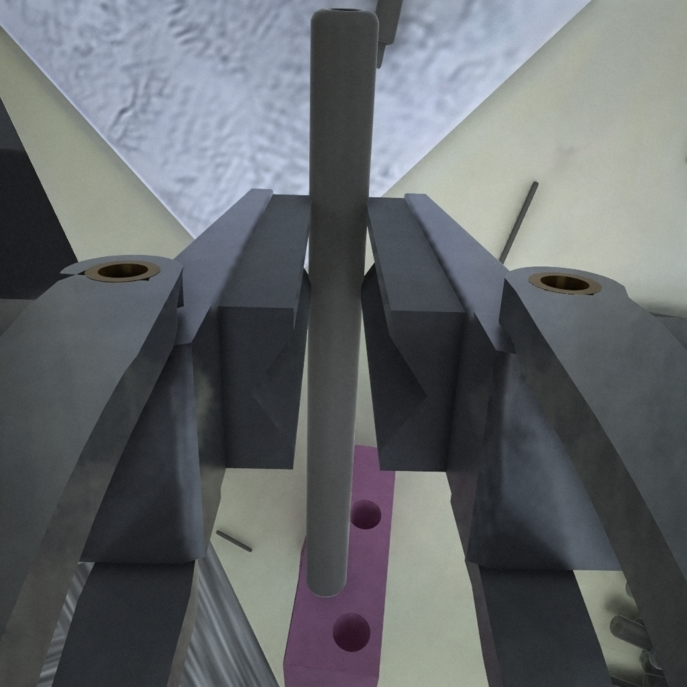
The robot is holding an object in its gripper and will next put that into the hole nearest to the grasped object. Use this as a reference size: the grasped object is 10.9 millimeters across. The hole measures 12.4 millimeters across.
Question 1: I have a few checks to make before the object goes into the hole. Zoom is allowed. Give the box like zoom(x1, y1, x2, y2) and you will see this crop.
zoom(170, 397, 460, 687)
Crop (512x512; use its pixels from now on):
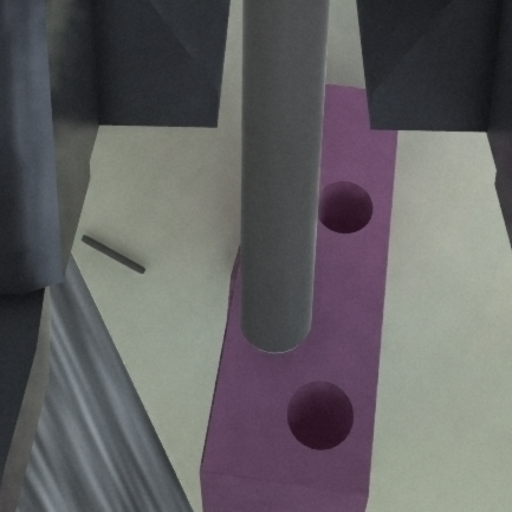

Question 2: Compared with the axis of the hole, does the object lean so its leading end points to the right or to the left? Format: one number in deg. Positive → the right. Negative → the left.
1

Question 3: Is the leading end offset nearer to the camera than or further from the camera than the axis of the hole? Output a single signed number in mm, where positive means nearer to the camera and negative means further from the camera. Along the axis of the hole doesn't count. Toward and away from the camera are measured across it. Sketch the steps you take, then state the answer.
Leading end at x=275, y=327, hole at x=320, y=414
Gap along the axis ≈ 47.0 mm
Pushed straight in, it lands at x=270, y=437
Its miss has a component of 27.7 px nearer to the camera
Scale that way ≈ 5.62 px/mm
Offset = 27.7 / 5.62 = 4.9 mm
Final answer: 4.9

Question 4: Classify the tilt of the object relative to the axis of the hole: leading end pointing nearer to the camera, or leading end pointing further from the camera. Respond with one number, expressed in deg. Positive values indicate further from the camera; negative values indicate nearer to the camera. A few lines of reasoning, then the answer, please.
Leading end at x=275, y=327
50 mm back along its center line: x=283, y=75
If it were straight, that would be at x=282, y=151
The difference has a component of 83.2 px further from the camera
At about 6.69 px/mm, that's 83.2 / 6.69 = 12.4 mm
Its back end leans asin(12.4 / 50) = 14° that way, so its leading end points nearer to the camera
Final answer: -14
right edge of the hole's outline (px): x=353, y=418
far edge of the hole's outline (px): x=322, y=380
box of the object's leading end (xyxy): [239, 298, 310, 358]
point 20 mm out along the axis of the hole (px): x=325, y=371
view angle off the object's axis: 38°
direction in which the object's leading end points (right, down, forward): [-0.04, 0.86, 0.52]
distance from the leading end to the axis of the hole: 10.1 mm
